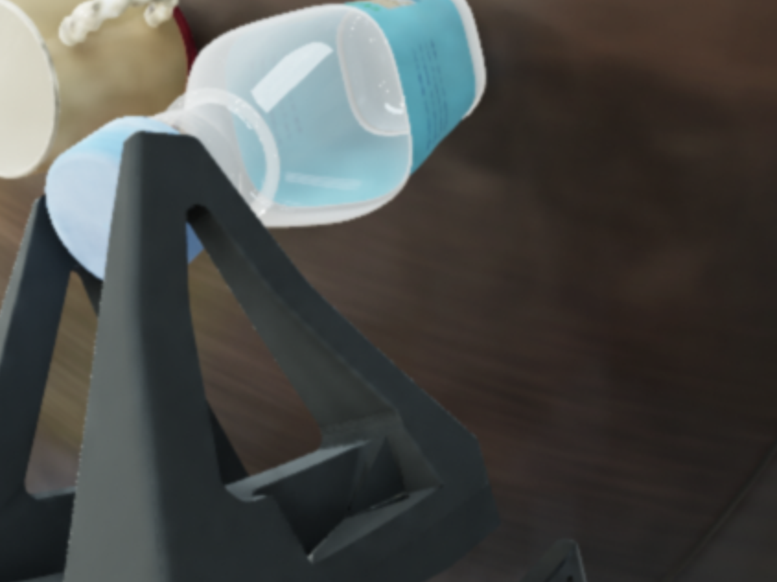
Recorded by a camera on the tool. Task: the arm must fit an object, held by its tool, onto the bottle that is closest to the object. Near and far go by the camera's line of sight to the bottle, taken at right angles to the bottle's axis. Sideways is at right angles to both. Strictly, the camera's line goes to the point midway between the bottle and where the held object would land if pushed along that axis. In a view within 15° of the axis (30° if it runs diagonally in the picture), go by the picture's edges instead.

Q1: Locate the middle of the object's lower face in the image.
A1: (155, 186)
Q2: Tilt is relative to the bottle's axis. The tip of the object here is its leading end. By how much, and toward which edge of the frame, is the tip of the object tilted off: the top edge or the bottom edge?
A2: 12.0° toward the top edge
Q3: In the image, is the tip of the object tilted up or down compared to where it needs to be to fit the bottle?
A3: up
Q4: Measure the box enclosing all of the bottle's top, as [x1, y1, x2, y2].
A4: [117, 116, 223, 243]
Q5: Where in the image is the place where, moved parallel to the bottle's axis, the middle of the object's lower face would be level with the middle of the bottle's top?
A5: (170, 179)
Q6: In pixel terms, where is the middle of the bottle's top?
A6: (167, 180)
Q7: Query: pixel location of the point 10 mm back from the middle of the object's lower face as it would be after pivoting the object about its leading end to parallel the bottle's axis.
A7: (120, 200)
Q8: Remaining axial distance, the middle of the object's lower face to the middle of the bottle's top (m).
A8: 0.0047 m
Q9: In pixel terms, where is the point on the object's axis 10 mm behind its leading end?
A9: (124, 211)
